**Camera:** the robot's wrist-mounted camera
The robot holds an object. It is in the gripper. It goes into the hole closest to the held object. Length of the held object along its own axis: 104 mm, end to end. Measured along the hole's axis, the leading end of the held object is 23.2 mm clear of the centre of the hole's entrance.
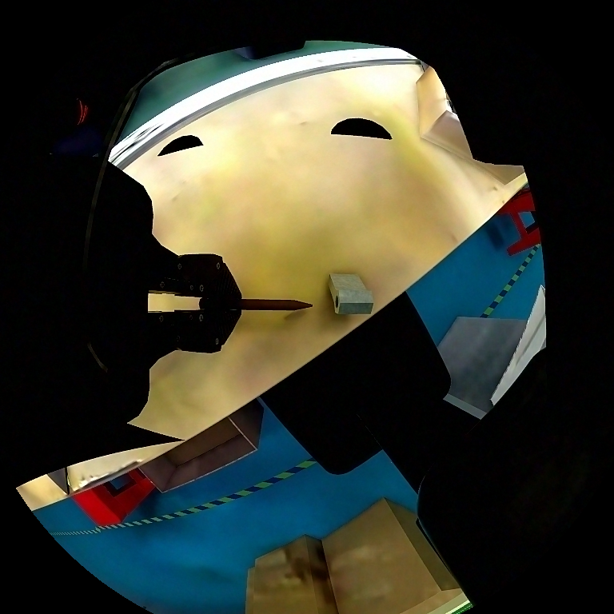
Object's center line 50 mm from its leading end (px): [257, 304]
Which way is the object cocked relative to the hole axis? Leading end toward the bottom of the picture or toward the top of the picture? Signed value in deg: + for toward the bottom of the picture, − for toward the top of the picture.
1
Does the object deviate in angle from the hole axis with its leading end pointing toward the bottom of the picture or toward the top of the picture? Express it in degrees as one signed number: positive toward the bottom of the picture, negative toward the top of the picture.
1
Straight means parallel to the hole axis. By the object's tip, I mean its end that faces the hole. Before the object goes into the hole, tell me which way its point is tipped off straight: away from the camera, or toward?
Away
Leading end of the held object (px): [312, 305]
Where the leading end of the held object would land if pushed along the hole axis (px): [337, 305]
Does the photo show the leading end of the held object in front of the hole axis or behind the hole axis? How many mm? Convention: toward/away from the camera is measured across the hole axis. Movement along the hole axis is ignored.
Can't tell exactly from this view: somewhere between 4 mm in front and 13 mm behind. I'd look again from closer, or from another side.
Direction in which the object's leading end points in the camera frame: [0.99, 0.02, 0.17]
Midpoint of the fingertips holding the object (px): [227, 304]
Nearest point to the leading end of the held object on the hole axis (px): [312, 301]
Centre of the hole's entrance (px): [336, 301]
